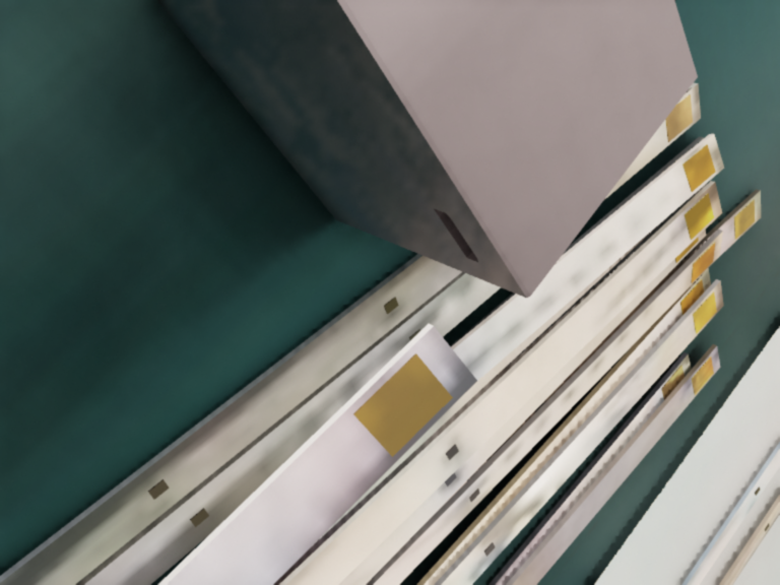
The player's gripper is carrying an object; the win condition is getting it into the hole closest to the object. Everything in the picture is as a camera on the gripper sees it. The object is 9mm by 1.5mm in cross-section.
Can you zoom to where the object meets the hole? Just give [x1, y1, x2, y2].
[200, 105, 680, 585]
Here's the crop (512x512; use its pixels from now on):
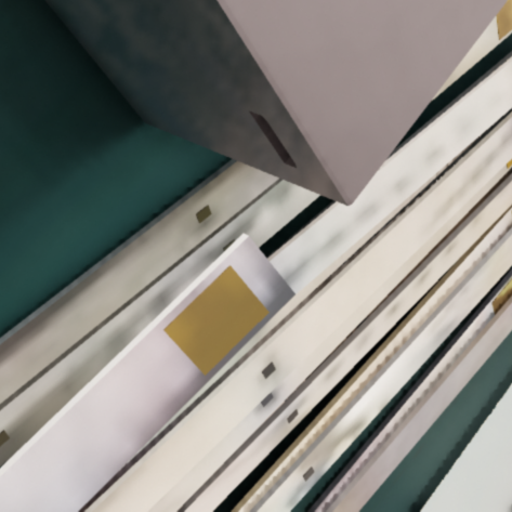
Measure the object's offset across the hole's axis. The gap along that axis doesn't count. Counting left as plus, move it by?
8 mm
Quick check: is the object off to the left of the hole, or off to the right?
It's off to the right.
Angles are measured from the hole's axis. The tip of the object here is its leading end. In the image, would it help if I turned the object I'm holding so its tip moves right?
No
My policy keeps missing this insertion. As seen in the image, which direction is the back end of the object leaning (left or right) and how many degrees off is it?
Left, 8 degrees
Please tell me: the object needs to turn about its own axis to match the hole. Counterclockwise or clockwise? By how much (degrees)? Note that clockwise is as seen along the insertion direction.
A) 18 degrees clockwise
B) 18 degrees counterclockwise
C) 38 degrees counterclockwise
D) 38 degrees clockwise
A
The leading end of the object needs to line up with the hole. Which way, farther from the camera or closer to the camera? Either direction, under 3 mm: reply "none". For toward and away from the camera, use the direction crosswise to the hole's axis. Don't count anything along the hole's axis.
farther
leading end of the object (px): [270, 264]
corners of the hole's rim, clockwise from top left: [248, 111], [263, 116], [298, 169], [284, 163]
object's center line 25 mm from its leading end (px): [96, 434]
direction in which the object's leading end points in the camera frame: [0.72, -0.68, 0.17]
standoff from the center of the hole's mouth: 14 mm
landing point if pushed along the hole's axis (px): [345, 166]
